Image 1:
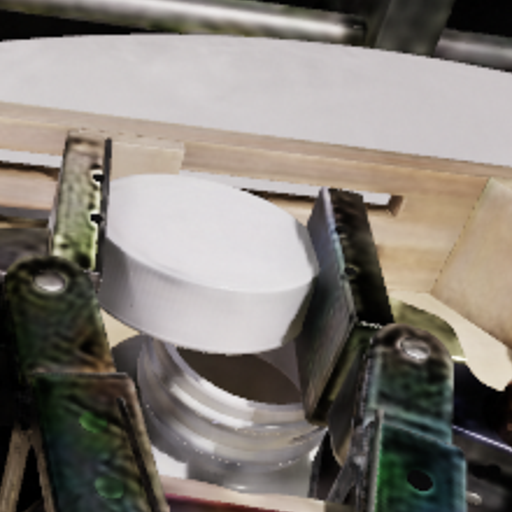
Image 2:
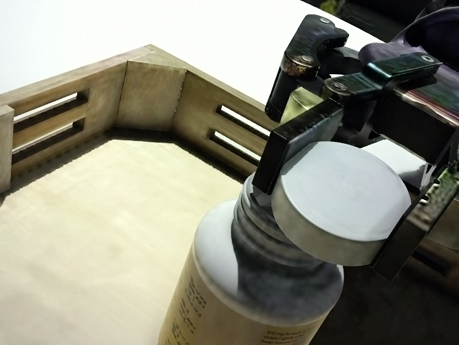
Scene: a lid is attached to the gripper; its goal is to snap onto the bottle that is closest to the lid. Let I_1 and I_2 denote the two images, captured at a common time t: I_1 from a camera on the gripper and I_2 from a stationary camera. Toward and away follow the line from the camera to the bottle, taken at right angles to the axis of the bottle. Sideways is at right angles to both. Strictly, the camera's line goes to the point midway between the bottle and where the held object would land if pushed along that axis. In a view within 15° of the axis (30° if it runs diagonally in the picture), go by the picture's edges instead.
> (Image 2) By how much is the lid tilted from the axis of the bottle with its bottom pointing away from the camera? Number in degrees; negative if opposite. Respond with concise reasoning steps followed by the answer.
Bottom at [334, 211]
10 mm back along its center line: [344, 190]
If it were straight, that would be at [347, 187]
The difference has a component of 3.3 px closer to the camera
At about 1.73 px/mm, that's 3.3 / 1.73 = 1.9 mm
Its upper end leans asin(1.9 / 10) = 11° that way, so its bottom points farther from the camera
So: 11

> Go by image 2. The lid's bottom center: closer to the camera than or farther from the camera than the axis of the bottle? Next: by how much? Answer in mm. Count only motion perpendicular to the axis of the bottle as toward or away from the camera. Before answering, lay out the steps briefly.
Image 2: bottom at [334, 211], bottle at [297, 199]
Image 1: bottom at [191, 287], bottle at [255, 335]
Let g be the gap along the axis, d the offset away from image 2's camera, and s the offset to the right in image 2
s ≈ 12.0 mm
In image 2 it looks 1.6 mm out along the axis: 0.83 g + 0.56 d - 0.02 s = 1.6
In image 1 it looks 3.5 mm out along the axis: 0.76 g - 0.56 d - 0.32 s = 3.5
Solving: g = 5.8 mm, d = -5.3 mm
So: 5.3 mm closer

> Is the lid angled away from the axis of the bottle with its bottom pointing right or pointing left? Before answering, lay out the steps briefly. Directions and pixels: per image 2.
Bottom at [334, 211]
10 mm back along its center line: [344, 190]
If it were straight, that would be at [347, 187]
The difference has a component of 1.6 px left
At about 3.45 px/mm, that's 1.6 / 3.45 = 0.5 mm
Its upper end leans asin(0.5 / 10) = 3° that way, so its bottom points right
So: Right
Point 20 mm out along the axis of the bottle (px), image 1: [290, 247]
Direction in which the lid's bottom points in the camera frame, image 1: [-0.24, 0.83, 0.50]
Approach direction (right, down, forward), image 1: [-0.24, 0.72, 0.66]
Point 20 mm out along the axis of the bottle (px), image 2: [321, 151]
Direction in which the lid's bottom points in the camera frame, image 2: [-0.17, 0.69, 0.70]
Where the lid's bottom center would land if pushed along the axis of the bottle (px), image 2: [326, 225]
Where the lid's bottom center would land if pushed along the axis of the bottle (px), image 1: [183, 312]

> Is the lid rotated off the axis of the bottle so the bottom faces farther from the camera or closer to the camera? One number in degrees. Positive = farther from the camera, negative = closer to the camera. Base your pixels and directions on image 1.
-11

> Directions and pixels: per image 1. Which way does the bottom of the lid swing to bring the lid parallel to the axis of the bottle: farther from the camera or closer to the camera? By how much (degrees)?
11 degrees farther
